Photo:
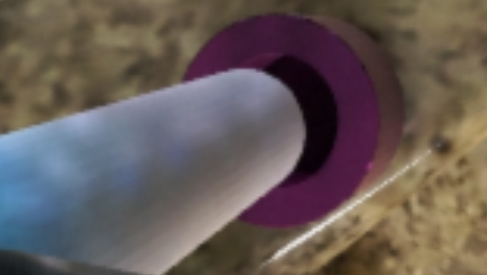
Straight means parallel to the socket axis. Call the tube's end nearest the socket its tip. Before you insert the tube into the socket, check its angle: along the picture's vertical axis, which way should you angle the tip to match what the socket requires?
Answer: Down
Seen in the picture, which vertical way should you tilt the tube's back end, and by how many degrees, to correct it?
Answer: Up, 4°
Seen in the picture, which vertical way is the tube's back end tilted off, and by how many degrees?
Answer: Down, 4°
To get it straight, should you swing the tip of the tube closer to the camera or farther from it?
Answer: closer
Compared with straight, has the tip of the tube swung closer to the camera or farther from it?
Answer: farther
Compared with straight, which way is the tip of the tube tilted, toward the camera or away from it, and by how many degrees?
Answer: Away from the camera, 2°
